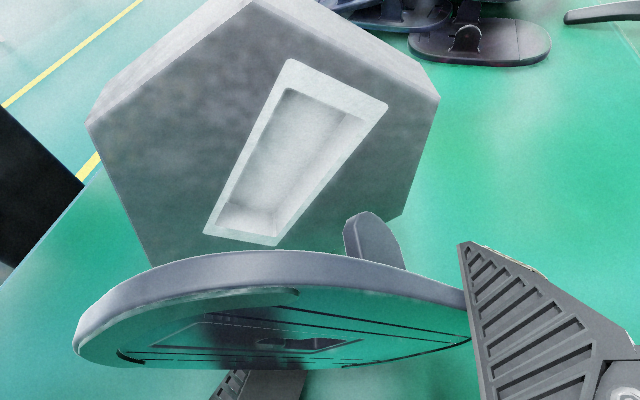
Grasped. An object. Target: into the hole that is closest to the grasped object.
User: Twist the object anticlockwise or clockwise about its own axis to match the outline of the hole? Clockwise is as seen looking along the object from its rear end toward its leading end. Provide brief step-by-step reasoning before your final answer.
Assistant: Across its leading end, its midline runs from [288, 249] to [309, 255]
Matched to the hole, that would run from [285, 250] to [311, 254]
So it's rolled about 15° clockwise
=> anticlockwise
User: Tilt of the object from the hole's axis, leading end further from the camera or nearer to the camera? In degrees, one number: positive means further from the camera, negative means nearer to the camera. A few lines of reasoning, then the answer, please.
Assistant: If it were straight, the object would be seen about 60° from end-on
It's seen about 65° from end-on
Its rear end leans 65 - 60 = 5° further from the camera, so its leading end points nearer to the camera
=> -5
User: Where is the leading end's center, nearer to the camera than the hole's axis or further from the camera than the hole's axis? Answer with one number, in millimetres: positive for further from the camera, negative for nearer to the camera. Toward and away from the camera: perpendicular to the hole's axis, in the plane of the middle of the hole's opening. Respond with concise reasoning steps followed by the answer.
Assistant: Leading end at [298, 252], hole at [279, 180]
Gap along the axis ≈ 23.3 mm
Pushed straight in, it lands at [294, 199]
Its miss has a component of 19.5 px further from the camera
Scale that way ≈ 1.77 px/mm
Offset = 19.5 / 1.77 = 11.0 mm
=> 11.0
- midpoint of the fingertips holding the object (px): [373, 284]
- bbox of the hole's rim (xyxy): [213, 85, 367, 237]
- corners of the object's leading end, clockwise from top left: [233, 280], [363, 206], [383, 217], [254, 284]
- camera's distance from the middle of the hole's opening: 11.4 cm
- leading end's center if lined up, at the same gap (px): [282, 236]
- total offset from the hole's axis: 12.1 mm
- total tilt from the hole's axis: 5°
